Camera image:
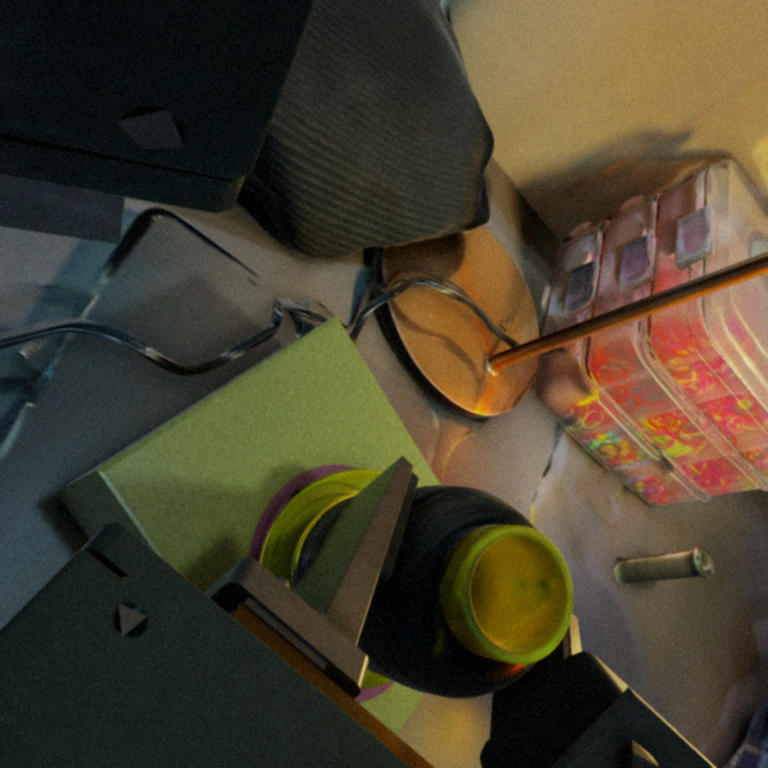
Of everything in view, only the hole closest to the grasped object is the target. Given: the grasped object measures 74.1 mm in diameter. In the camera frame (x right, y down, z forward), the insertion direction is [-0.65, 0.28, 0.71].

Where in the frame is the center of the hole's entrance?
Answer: x=348, y=578
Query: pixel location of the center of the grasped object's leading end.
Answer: x=363, y=574
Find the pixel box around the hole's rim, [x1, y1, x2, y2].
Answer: [257, 475, 423, 692]
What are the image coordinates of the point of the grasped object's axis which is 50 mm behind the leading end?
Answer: x=424, y=580
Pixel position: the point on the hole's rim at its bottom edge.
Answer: x=358, y=690
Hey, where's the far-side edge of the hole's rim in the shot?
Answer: x=422, y=569
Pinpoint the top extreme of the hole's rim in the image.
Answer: x=338, y=475
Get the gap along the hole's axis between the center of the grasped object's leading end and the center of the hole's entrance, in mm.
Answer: 12.6 mm
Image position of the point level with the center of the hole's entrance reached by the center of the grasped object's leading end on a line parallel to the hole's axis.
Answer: x=341, y=577
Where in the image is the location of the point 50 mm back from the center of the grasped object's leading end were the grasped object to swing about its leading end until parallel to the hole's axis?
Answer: x=468, y=561
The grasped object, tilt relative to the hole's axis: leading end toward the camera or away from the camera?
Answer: Away
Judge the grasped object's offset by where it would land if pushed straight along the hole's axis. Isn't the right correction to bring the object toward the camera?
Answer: No
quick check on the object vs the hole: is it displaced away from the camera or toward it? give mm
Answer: toward the camera, 3.1 mm
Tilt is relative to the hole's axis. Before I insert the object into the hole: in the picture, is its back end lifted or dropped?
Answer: Dropped
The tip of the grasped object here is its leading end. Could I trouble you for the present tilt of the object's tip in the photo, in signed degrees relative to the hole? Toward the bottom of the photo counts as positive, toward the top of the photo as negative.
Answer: -4°
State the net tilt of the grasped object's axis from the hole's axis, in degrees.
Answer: 19°
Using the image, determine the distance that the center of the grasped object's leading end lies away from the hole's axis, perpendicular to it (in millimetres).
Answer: 3.2 mm
